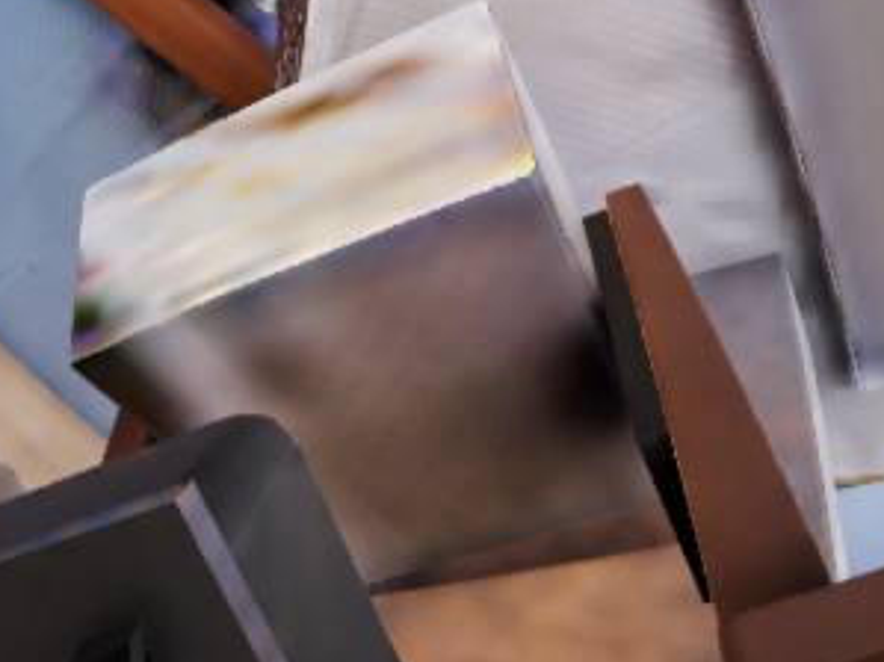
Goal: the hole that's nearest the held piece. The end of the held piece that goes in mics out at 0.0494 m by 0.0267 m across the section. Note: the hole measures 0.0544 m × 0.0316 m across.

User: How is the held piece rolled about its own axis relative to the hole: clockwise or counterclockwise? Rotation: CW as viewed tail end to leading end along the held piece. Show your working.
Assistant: Across its leading end, its midline runs from (342, 524) to (657, 422)
Matched to the hole, that would run from (342, 502) to (661, 444)
So it's rolled about 9° counterclockwise
Answer: Counterclockwise

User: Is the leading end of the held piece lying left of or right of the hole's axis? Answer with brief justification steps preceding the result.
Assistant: Leading end at (495, 475), hole at (527, 493)
Gap along the axis ≈ 4.5 mm
Pushed straight in, it lands at (507, 496)
Its miss has a component of 19.3 px left
Scale that way ≈ 6.89 px/mm
Offset = 19.3 / 6.89 = 2.8 mm
Answer: Left

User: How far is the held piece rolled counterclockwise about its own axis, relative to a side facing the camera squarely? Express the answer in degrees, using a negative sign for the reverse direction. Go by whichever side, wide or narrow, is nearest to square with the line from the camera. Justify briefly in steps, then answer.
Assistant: Across its leading end, its midline runs from (342, 524) to (657, 422)
Square to the camera, that would run from (359, 574) to (630, 375)
So it's rolled about 22° clockwise
Answer: -22

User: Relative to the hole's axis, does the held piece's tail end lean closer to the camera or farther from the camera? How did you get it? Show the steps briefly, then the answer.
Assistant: If it were straight, the held piece would be seen about 51° from end-on
It's seen about 33° from end-on
Its tail end leans 51 - 33 = 18° closer to the camera, so its leading end points farther from the camera
Answer: Closer

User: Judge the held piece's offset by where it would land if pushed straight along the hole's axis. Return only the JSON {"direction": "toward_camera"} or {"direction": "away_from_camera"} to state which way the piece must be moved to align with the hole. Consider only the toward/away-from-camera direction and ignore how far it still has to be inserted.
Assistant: {"direction": "toward_camera"}

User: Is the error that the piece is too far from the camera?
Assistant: Yes

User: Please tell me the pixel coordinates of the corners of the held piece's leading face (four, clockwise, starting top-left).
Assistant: (335, 450), (635, 347), (680, 502), (351, 603)

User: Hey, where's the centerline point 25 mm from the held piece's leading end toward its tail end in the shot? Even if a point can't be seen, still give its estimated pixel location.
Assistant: (430, 386)

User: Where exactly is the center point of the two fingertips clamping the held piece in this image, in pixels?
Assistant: (415, 370)

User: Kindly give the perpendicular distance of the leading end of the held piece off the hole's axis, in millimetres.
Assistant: 3.2

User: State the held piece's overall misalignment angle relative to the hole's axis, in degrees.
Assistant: 18
